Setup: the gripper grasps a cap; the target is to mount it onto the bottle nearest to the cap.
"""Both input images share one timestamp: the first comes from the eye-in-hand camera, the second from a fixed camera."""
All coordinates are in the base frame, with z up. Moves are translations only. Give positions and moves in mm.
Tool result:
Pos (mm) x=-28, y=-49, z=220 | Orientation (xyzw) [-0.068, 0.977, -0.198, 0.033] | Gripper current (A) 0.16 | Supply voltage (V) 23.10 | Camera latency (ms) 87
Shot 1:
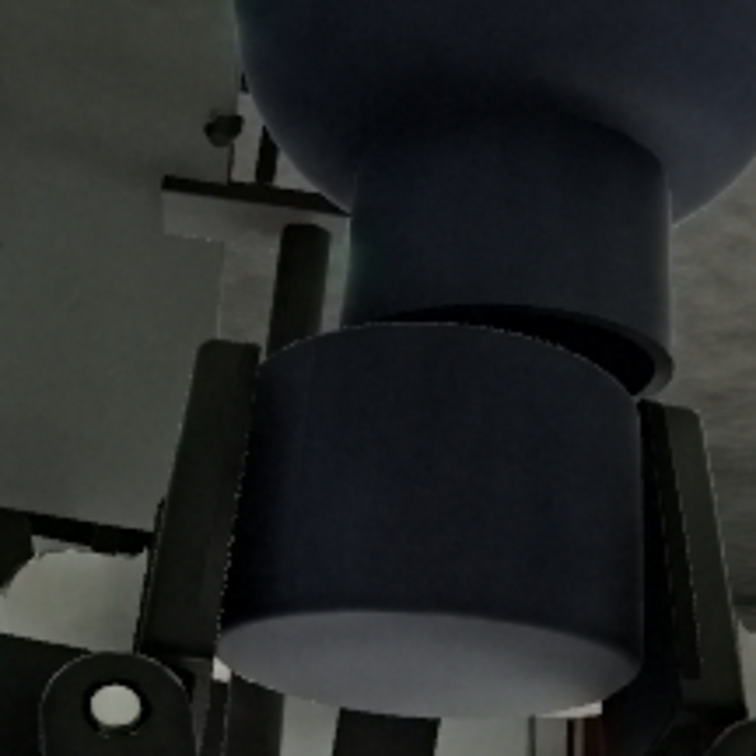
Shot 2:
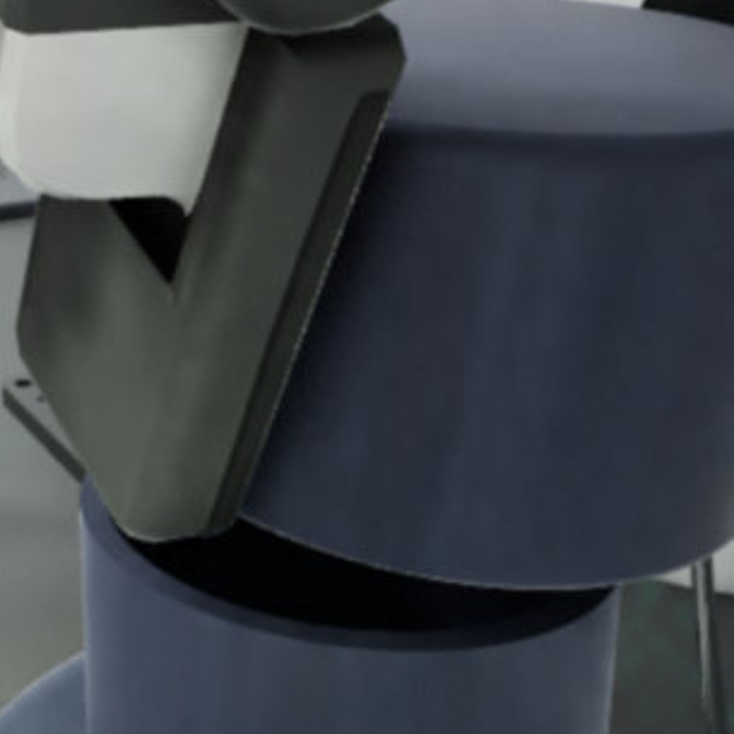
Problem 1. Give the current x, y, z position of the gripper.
x=-28, y=-49, z=220
